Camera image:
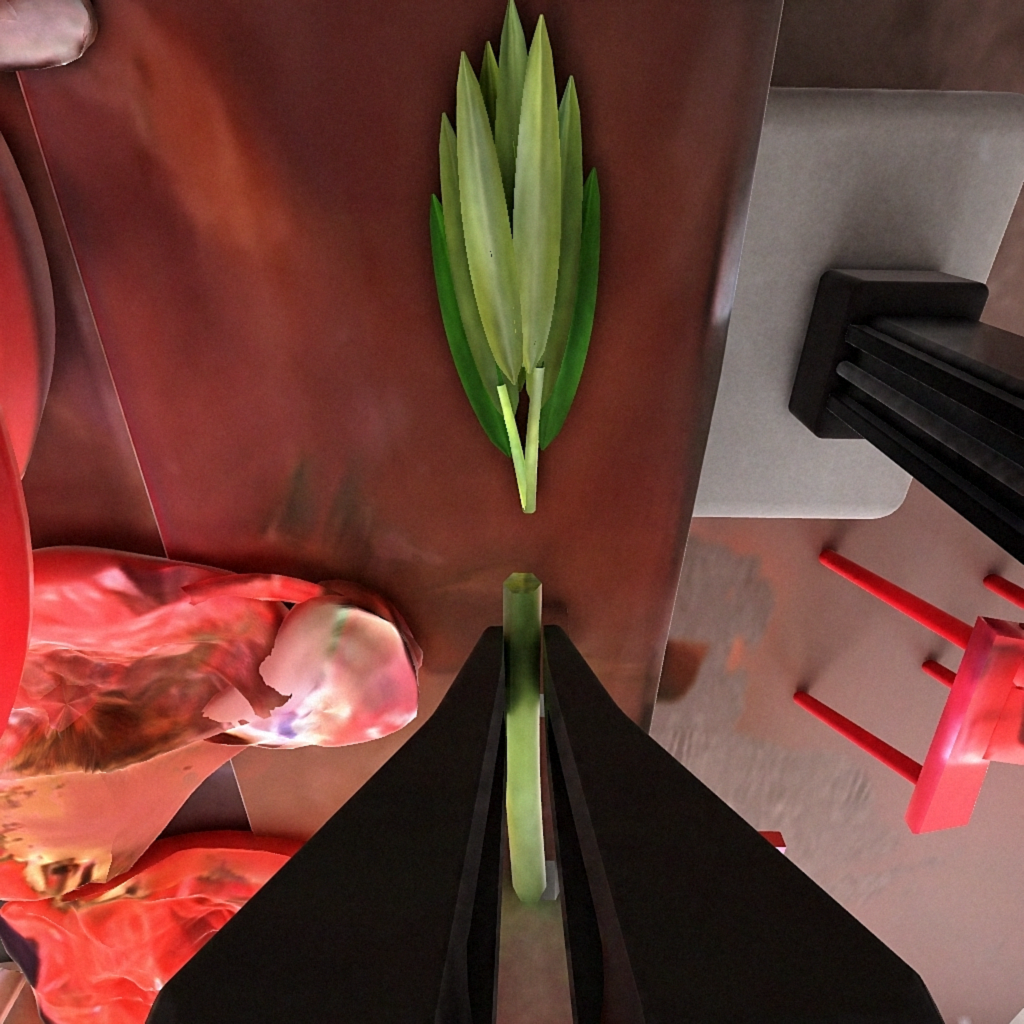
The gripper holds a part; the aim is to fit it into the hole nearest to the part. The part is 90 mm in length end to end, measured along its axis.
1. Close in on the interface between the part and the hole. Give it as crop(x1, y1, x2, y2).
crop(460, 780, 600, 920)
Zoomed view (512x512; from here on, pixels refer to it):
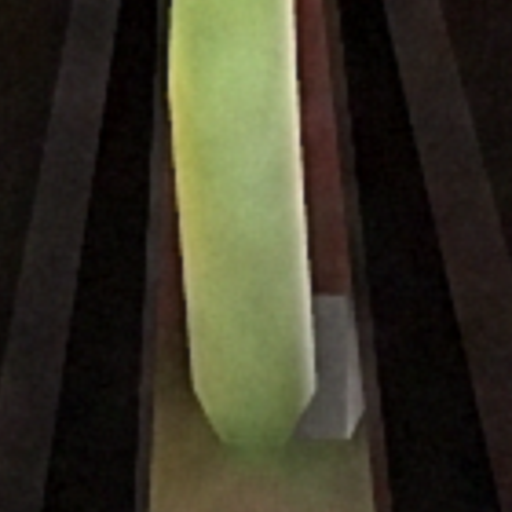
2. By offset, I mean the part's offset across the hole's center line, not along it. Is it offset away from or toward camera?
Toward
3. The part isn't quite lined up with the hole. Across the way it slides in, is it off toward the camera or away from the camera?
toward
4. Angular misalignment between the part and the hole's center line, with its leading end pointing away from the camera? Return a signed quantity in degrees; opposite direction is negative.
1
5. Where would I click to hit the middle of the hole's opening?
[303, 364]
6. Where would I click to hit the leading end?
[254, 389]
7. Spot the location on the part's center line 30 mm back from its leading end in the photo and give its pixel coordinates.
[247, 105]
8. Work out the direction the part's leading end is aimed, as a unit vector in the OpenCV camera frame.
[0.03, 0.86, 0.51]
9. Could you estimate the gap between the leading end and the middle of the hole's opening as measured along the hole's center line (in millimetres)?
0 mm
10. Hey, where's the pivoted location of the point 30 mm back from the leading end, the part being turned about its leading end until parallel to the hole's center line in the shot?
[243, 98]
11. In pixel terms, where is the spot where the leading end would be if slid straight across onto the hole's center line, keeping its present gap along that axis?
[303, 363]
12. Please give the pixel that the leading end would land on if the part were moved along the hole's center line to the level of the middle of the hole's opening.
[254, 390]
